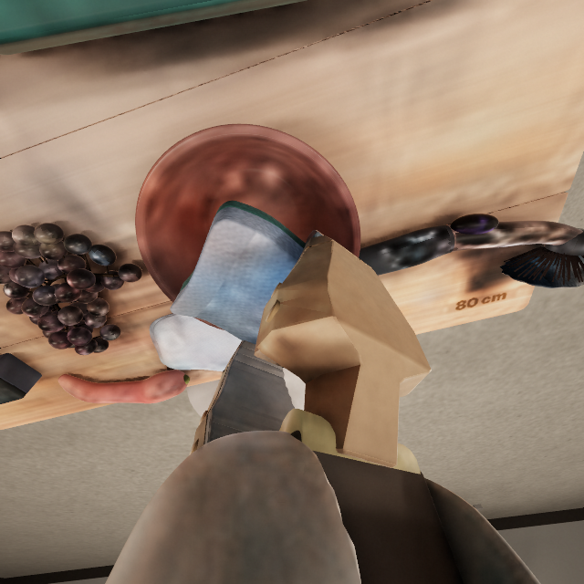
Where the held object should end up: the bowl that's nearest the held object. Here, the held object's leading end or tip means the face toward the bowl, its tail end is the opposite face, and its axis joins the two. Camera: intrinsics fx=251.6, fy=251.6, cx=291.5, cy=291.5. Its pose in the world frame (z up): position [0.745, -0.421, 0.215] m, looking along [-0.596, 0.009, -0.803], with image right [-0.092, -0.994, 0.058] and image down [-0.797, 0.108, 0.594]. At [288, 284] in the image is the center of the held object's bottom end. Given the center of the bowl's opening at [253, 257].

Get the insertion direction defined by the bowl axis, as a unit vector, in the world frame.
[0.00, 0.00, -1.00]

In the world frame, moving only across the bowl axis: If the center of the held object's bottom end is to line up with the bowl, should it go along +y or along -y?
+y

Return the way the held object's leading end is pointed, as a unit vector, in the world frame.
[0.02, 0.02, -1.00]

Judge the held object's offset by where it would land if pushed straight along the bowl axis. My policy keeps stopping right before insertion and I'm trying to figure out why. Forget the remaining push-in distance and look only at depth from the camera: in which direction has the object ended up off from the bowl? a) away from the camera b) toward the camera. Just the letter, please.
a

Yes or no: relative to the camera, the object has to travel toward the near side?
Yes

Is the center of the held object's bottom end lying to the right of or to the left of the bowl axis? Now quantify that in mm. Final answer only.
24.0 mm right

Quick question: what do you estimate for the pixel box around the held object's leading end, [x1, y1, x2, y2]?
[182, 190, 385, 342]

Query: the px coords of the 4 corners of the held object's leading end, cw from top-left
[228, 190], [385, 283], [325, 342], [182, 284]

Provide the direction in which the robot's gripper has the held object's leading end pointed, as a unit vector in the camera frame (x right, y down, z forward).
[-0.08, -0.61, 0.79]

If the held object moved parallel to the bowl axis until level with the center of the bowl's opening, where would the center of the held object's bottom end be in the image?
[287, 272]

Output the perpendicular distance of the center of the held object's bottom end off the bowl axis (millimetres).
26.4
